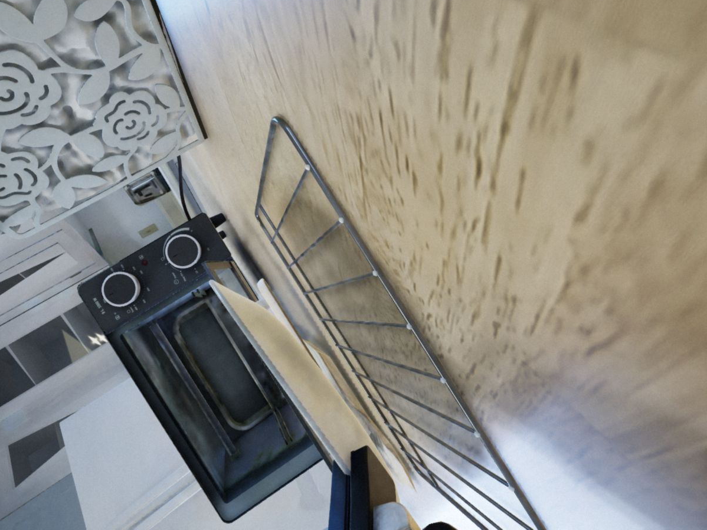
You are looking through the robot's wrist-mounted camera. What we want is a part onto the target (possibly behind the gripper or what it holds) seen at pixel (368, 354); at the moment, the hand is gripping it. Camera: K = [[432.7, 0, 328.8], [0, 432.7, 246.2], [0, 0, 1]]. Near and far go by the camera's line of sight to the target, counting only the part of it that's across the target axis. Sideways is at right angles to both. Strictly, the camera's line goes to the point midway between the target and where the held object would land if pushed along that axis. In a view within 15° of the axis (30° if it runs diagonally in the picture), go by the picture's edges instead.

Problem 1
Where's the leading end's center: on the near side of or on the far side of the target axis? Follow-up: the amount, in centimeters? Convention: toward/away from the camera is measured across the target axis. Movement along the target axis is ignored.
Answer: Hard to tell from this view: somewhere between 1.2 cm to the near side and 0.1 cm to the far side. A closer look or another angle would help.

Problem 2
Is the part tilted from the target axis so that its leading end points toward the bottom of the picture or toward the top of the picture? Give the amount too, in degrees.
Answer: up, 3°

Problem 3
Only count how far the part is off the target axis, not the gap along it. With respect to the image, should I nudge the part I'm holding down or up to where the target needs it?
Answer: up

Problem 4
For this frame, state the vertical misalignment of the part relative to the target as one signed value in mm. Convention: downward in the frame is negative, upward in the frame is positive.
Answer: -2 mm
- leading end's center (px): (327, 388)
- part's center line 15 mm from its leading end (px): (305, 406)
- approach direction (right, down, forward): [0.82, -0.52, 0.25]
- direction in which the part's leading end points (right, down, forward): [0.78, -0.57, 0.26]
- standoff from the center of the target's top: 3.1 cm
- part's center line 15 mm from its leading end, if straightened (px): (304, 405)
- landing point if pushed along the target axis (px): (372, 355)
